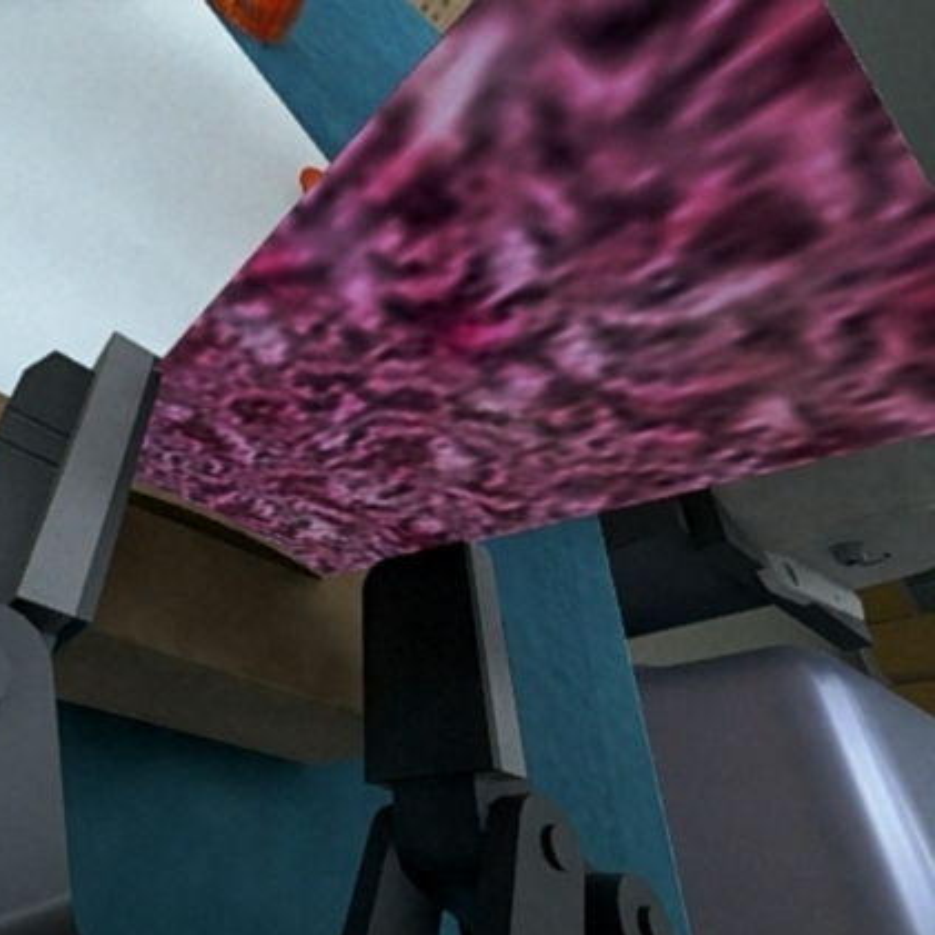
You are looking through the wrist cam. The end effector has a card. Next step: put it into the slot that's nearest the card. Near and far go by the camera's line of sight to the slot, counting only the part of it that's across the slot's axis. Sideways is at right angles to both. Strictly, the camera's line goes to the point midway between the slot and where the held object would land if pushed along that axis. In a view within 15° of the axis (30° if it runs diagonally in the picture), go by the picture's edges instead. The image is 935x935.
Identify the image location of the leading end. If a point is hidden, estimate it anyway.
[214, 517]
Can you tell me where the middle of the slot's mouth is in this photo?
[205, 525]
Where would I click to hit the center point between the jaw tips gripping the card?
[285, 500]
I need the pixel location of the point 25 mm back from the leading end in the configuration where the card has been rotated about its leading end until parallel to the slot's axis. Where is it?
[292, 450]
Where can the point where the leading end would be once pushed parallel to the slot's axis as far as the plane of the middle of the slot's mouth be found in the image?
[206, 525]
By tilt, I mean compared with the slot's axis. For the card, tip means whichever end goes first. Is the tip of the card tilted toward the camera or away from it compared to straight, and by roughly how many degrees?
Away from the camera, 8°
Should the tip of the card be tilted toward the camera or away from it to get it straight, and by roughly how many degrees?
Toward the camera, 8°
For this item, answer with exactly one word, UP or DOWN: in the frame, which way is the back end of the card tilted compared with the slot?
DOWN
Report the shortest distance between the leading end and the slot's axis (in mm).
0.2
